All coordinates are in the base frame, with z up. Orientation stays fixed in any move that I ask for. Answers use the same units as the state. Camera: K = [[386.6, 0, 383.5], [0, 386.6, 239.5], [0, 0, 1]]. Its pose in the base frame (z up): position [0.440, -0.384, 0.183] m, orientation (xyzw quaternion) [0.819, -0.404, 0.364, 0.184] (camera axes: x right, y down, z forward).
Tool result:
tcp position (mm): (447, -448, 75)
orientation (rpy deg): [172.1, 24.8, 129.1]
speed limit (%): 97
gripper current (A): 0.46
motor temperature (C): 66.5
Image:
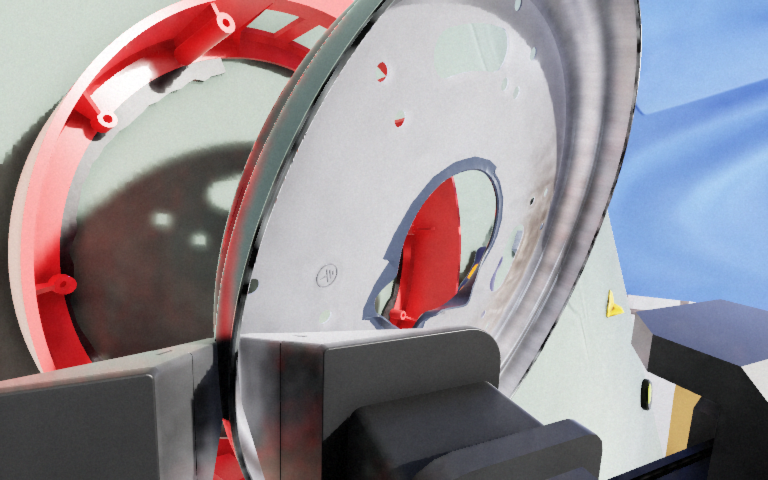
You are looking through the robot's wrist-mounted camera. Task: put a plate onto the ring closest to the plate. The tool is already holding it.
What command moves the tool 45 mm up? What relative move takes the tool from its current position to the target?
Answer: (0, 0, 45)
